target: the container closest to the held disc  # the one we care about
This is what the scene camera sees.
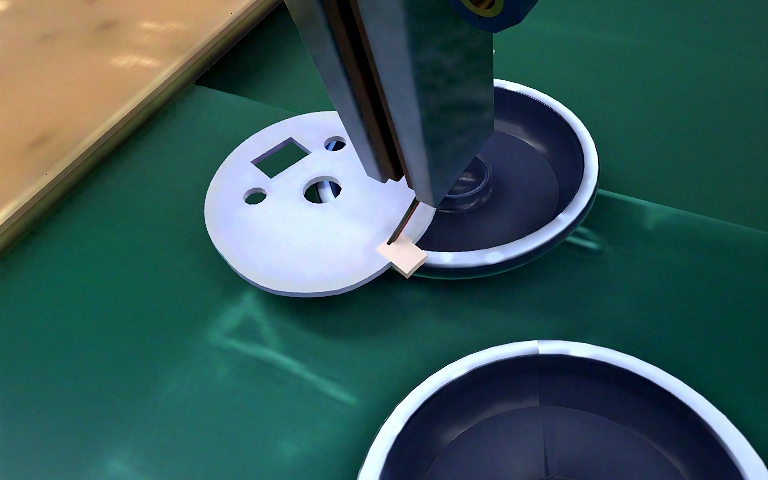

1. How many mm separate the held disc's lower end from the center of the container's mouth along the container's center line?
1.6 mm
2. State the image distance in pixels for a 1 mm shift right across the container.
4.2
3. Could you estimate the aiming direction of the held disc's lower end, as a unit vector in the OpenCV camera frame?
[0.09, 0.65, 0.75]
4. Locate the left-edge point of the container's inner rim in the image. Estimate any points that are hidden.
[329, 174]
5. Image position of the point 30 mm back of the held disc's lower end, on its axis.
[306, 90]
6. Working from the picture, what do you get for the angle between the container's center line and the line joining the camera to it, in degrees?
49°
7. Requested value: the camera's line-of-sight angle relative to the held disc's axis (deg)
45°
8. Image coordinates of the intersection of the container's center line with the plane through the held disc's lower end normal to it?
[453, 153]
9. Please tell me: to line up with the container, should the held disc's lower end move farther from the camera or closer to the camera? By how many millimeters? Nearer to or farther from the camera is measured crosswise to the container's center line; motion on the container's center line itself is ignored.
farther, 9.6 mm
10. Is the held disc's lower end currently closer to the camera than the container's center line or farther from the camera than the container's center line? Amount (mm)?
closer, 9.6 mm
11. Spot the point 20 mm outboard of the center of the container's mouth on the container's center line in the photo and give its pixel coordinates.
[450, 88]
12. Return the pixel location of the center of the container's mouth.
[453, 158]
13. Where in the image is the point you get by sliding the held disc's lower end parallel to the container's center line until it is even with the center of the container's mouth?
[331, 202]
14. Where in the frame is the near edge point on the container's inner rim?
[474, 251]
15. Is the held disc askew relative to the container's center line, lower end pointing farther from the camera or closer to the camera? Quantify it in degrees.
farther, 1°
